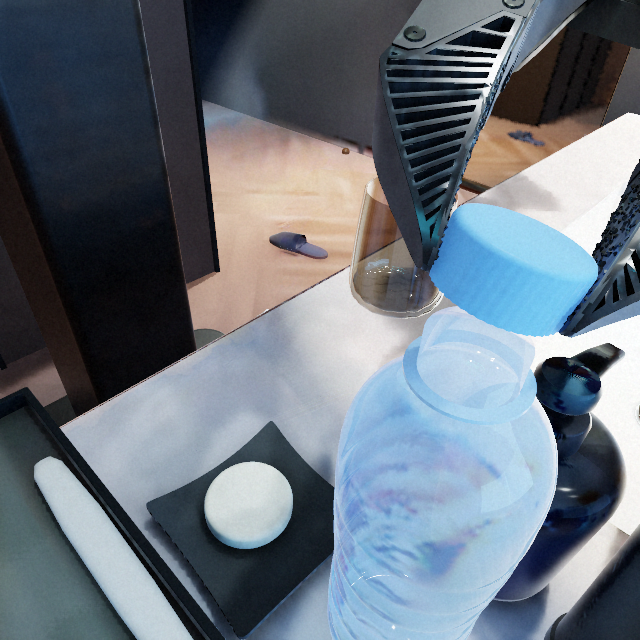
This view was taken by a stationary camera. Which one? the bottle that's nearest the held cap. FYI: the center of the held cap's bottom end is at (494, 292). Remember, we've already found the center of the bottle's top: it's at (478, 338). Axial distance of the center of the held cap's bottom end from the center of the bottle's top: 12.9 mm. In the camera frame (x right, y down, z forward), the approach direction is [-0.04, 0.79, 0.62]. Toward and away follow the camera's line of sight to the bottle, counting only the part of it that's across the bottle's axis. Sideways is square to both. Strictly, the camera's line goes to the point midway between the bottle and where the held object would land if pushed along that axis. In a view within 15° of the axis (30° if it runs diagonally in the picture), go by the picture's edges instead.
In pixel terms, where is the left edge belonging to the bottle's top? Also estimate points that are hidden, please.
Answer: (424, 322)
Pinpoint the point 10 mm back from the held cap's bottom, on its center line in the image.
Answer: (517, 252)
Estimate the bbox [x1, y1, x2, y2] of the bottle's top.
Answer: [423, 305, 535, 376]
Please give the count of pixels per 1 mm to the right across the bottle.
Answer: 4.5
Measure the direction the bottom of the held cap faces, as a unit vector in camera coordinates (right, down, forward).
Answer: [-0.27, 0.79, 0.56]
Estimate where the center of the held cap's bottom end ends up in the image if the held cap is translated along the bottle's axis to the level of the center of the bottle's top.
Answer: (479, 337)
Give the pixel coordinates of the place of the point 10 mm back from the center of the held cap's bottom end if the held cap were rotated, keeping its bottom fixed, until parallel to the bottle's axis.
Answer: (506, 251)
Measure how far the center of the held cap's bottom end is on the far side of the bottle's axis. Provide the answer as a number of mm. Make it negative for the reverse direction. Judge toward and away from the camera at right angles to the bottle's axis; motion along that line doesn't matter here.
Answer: 0.4
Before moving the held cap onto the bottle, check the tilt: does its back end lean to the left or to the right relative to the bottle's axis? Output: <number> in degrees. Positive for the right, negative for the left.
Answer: 11.2
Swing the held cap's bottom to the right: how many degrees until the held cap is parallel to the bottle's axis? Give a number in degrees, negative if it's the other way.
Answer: 11.2
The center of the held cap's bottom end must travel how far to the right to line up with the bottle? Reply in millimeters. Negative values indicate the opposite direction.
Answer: -0.3
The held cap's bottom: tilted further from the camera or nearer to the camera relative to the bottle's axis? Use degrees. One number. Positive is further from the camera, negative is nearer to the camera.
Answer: -8.3
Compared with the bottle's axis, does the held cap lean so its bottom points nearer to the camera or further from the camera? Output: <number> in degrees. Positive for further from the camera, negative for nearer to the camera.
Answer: -8.3
